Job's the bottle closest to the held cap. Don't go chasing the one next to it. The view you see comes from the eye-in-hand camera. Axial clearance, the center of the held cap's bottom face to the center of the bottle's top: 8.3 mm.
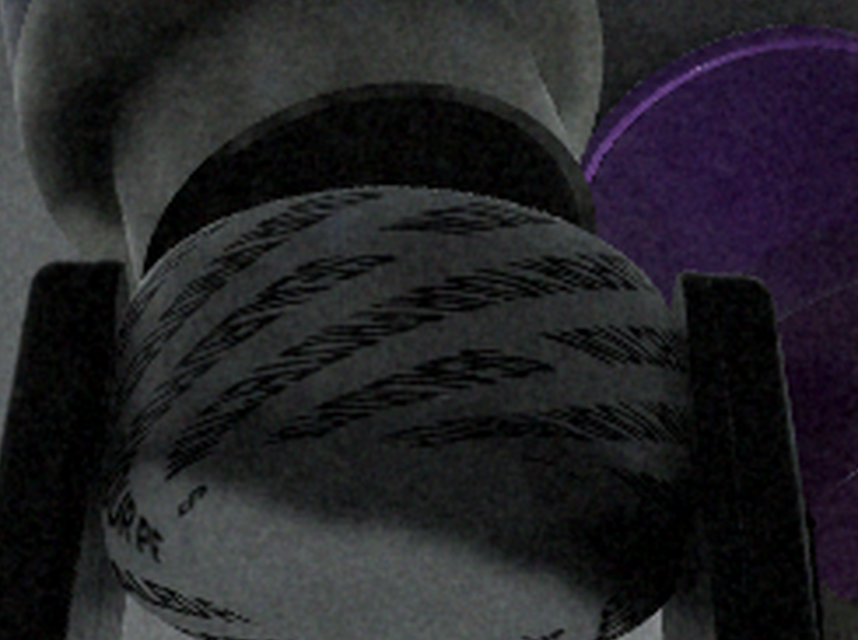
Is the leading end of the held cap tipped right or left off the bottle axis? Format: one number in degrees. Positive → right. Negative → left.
16.4
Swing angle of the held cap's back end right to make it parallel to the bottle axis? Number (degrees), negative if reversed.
16.4
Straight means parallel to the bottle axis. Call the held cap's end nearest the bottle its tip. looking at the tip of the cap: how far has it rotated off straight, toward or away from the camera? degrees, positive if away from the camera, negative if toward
-11.7°
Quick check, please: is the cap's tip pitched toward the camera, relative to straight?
Yes
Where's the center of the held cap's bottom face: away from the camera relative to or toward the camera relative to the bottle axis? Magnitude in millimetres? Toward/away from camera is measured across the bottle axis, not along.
0 mm
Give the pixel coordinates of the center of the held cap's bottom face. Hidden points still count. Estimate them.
(400, 349)
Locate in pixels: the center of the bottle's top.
(372, 272)
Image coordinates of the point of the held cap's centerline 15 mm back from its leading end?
(393, 539)
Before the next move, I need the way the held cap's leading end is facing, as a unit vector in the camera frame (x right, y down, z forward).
[0.04, -0.82, 0.57]
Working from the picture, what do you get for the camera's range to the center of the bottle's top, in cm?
17.7 cm
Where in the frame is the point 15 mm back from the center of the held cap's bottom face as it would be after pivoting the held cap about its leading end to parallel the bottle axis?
(448, 501)
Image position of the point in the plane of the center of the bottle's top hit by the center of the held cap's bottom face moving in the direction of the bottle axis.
(376, 274)
